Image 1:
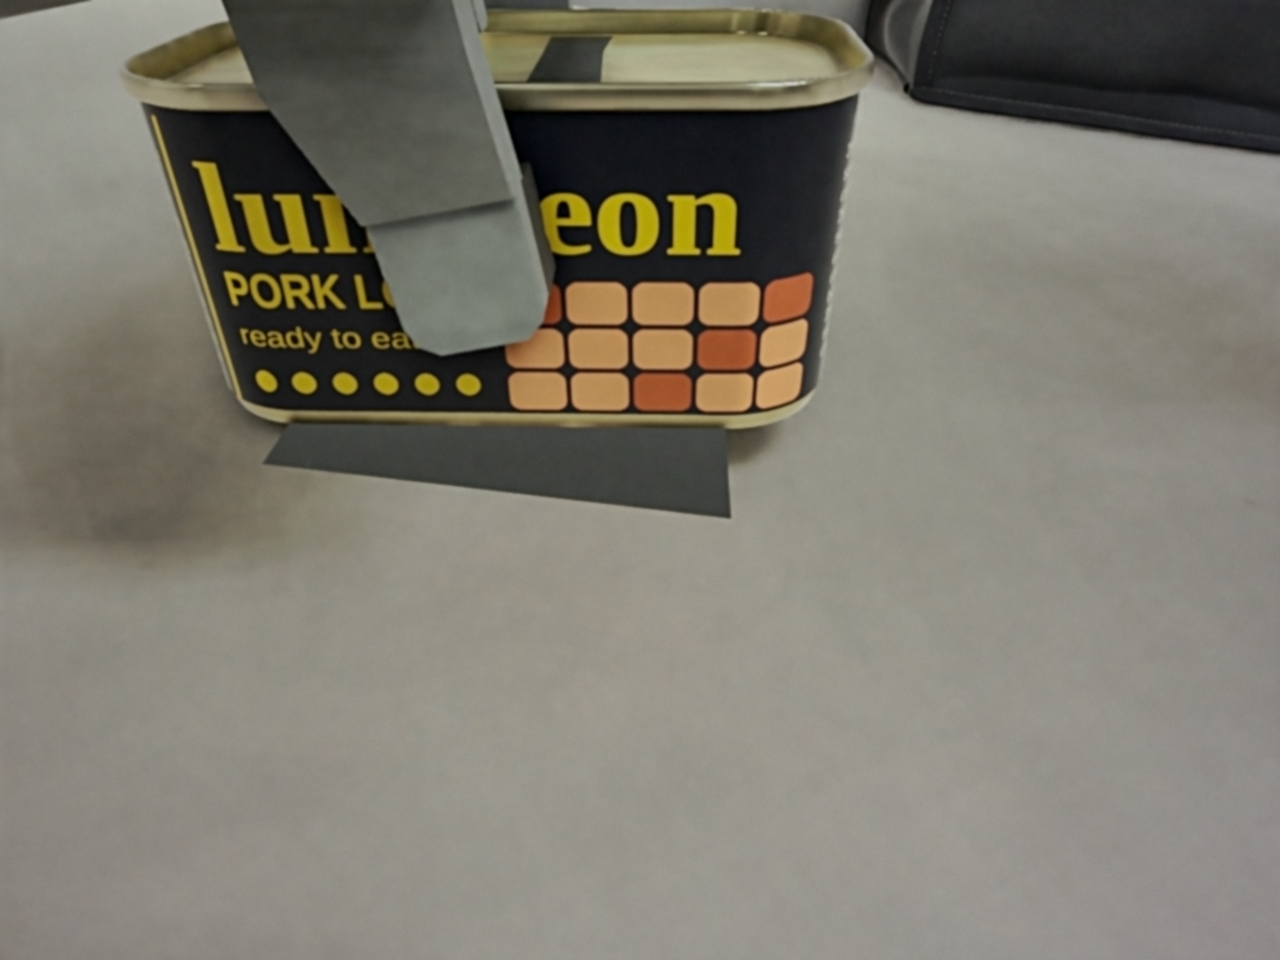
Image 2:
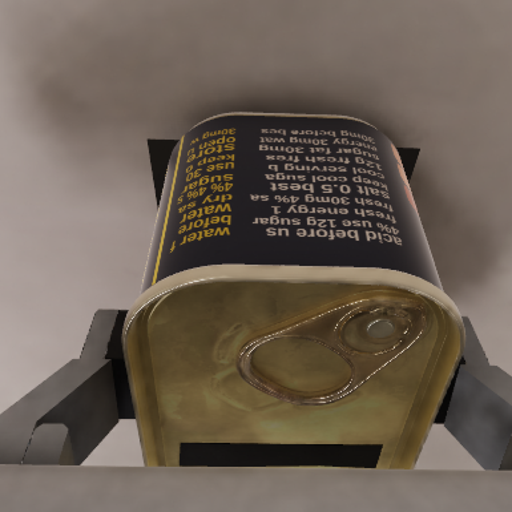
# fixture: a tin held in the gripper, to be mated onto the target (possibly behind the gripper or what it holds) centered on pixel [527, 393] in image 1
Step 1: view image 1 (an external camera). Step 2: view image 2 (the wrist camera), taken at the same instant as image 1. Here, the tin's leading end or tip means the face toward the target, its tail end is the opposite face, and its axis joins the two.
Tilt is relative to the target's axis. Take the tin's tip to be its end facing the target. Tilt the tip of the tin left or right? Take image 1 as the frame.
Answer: Left
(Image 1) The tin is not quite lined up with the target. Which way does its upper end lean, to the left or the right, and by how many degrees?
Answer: To the left, 8°
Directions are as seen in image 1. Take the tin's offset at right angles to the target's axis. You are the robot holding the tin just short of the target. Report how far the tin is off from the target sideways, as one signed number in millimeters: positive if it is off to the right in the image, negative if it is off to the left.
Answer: +0.7 mm
